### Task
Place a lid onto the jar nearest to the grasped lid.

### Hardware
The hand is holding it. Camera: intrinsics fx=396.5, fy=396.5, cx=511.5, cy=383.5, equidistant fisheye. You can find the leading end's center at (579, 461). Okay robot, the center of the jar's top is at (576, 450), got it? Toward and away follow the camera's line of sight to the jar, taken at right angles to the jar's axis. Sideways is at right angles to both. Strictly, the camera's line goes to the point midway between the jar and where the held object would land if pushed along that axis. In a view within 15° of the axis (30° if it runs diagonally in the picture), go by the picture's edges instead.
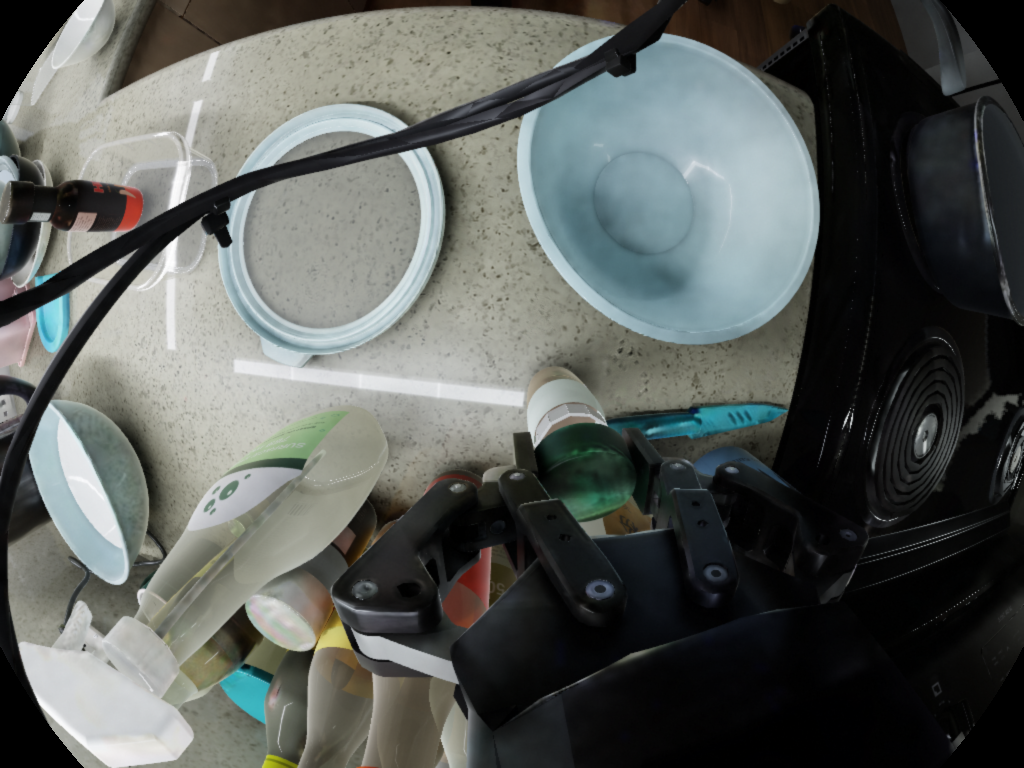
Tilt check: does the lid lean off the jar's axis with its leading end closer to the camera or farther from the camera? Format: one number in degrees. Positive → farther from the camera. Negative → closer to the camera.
-19

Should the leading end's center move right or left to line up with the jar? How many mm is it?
Right, 0.3 mm

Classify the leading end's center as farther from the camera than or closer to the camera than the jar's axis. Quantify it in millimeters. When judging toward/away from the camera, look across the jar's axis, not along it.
Closer, 2.0 mm

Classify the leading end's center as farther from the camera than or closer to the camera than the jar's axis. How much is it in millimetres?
Closer, 2.0 mm

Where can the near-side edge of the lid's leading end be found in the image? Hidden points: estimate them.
(563, 425)

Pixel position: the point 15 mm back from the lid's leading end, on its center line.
(585, 487)

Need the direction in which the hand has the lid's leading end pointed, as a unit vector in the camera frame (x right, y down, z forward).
[-0.03, -0.54, 0.84]

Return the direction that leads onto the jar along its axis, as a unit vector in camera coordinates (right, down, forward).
[0.00, -0.24, 0.97]

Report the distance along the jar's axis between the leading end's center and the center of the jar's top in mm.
15.2 mm

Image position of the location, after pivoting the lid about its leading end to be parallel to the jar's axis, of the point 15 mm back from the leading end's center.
(585, 477)

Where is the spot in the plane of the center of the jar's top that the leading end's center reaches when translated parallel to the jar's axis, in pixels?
(574, 446)
